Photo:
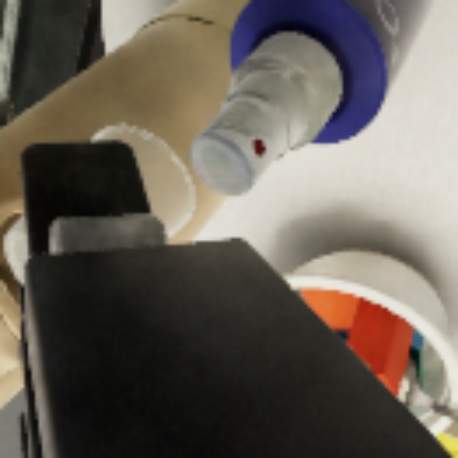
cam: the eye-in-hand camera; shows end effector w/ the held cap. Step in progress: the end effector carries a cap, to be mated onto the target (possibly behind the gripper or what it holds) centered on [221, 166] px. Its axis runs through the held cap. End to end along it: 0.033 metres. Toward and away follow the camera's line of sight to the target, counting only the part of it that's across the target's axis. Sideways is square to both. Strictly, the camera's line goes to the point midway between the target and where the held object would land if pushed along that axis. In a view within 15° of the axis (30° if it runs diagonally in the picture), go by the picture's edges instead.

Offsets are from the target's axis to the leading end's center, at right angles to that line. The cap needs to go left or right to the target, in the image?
Right
